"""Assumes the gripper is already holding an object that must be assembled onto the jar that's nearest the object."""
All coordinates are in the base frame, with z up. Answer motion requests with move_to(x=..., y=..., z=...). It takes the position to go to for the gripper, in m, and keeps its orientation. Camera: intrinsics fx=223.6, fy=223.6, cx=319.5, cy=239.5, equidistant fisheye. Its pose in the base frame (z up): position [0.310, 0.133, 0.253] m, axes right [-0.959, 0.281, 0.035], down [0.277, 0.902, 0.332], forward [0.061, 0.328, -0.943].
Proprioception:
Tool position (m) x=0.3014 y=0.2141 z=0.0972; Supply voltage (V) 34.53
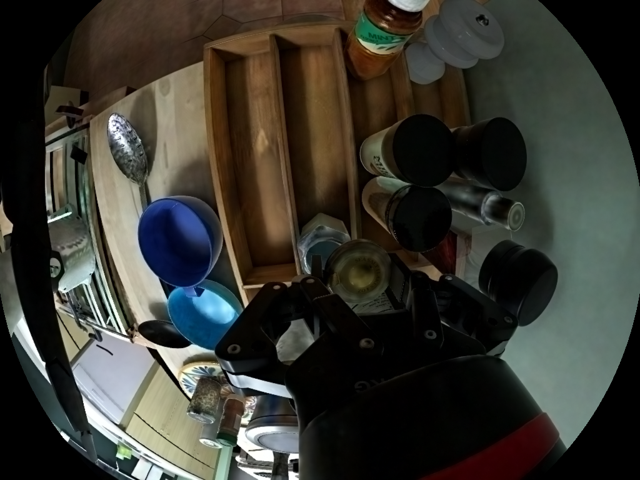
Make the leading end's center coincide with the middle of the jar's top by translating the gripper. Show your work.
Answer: Now at x=0.3014 y=0.2141 z=0.0972
Move by x=0.0211 y=-0.0011 z=-0.0255
x: 0.3014 + 0.0211 = 0.3225
y: 0.2141 - 0.0011 = 0.2130
z: 0.0972 - 0.0255 = 0.0717
So: move_to(x=0.3225, y=0.2130, z=0.0717)

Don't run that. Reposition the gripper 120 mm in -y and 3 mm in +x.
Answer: move_to(x=0.3044, y=0.0941, z=0.0972)
